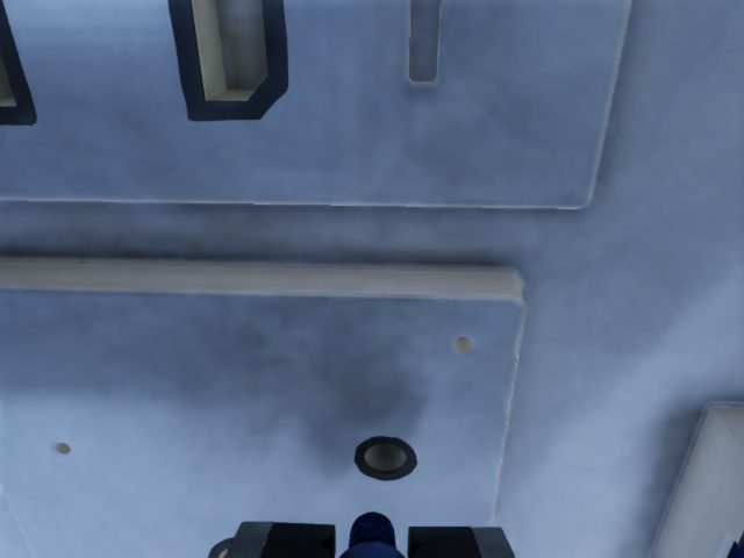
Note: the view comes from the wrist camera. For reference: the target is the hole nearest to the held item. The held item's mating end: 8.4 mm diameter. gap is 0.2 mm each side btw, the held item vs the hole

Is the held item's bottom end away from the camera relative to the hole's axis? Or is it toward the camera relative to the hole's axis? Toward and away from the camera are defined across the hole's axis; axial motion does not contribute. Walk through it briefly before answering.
Leading end at (372, 533), hole at (385, 459)
Gap along the axis ≈ 14.2 mm
Pushed straight in, it lands at (375, 473)
Its miss has a component of 15.0 px away from the camera
Scale that way ≈ 3.45 px/mm
Offset = 15.0 / 3.45 = 4.3 mm
Answer: away
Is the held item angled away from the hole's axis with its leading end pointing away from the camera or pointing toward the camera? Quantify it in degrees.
33° away
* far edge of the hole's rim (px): (384, 474)
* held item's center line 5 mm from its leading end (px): (371, 544)
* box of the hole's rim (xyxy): [364, 443, 406, 474]
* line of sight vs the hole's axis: 46°
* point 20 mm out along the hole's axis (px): (382, 547)
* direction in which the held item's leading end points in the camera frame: [0.03, 0.09, 1.00]
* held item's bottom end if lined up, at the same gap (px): (383, 518)
